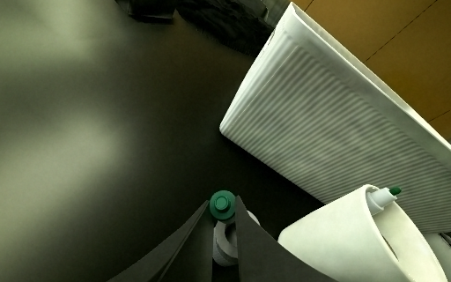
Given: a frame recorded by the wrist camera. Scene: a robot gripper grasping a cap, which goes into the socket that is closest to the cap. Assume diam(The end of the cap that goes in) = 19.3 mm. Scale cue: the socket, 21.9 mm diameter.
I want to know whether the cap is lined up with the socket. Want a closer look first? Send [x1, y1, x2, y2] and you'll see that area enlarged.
[180, 170, 280, 270]
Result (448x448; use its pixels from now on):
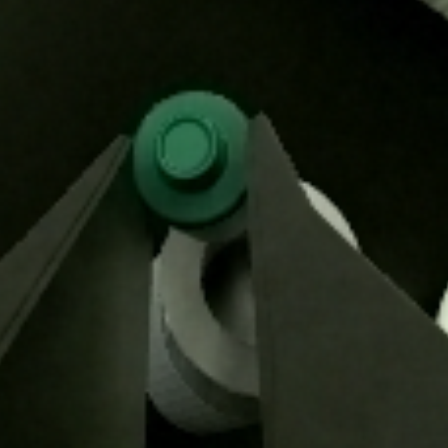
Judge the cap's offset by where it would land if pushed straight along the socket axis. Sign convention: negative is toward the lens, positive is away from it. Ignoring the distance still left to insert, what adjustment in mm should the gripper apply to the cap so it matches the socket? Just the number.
-8.5
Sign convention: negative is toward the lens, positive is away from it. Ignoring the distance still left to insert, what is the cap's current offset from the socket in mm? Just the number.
8.5
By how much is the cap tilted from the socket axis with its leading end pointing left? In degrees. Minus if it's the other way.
-9
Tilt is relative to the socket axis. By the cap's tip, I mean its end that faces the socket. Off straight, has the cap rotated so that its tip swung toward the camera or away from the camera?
Away from the camera
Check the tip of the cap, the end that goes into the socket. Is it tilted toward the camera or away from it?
Away from it
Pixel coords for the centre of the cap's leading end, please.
(214, 189)
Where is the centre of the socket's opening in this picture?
(262, 273)
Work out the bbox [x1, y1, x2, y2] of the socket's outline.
[200, 208, 325, 346]
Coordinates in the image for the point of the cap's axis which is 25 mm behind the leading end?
(189, 150)
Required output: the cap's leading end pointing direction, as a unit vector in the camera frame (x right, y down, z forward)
[0.16, 0.55, 0.82]
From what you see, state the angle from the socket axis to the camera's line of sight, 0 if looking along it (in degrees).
15°
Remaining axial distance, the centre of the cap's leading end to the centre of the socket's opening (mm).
Hard to tell from nearly end-on: about 7 to 24 mm. A side view would settle it.
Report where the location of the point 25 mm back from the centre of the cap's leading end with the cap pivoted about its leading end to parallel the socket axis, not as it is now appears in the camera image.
(219, 130)
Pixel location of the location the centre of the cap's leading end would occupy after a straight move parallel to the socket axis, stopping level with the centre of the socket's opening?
(212, 209)
